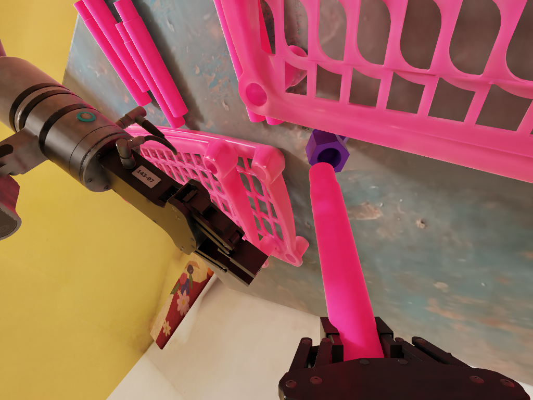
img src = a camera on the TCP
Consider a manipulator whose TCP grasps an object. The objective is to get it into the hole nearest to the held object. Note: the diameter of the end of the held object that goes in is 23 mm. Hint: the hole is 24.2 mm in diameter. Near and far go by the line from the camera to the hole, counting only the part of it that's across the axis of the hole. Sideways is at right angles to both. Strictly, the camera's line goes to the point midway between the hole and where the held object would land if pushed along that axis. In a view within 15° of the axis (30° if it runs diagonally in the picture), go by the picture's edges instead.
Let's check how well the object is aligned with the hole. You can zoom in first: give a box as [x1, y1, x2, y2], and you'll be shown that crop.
[230, 80, 370, 220]
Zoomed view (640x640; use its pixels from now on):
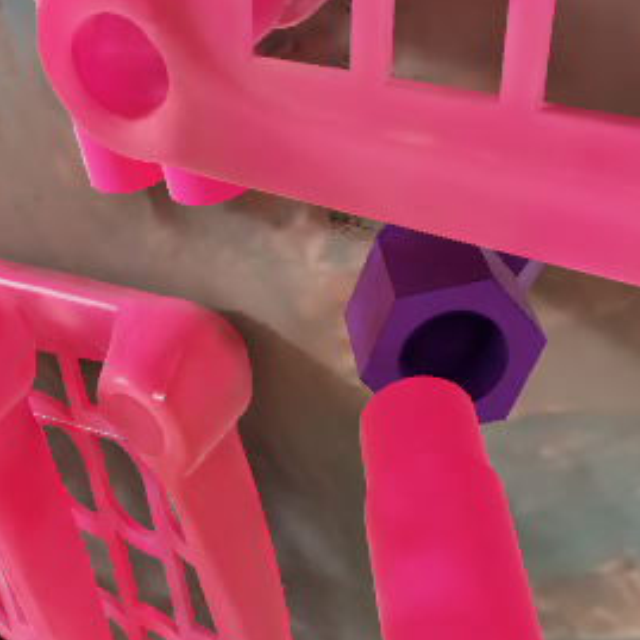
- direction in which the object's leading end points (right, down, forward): [0.00, -0.70, 0.71]
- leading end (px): (416, 419)
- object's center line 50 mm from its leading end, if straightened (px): (462, 572)
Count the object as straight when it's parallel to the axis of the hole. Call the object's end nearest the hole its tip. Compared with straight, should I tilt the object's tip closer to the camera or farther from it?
Farther from the camera.
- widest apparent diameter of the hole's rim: 114 px
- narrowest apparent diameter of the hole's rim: 95 px
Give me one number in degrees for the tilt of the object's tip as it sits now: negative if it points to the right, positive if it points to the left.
-3.7°
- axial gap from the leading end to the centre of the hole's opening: 33.0 mm
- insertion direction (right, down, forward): [-0.01, -0.59, 0.81]
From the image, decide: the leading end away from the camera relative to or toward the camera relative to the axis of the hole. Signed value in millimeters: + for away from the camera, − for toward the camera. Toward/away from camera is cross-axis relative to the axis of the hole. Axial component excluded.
-9.6
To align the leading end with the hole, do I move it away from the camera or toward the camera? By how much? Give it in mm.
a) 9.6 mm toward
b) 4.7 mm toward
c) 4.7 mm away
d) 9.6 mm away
d
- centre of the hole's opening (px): (453, 360)
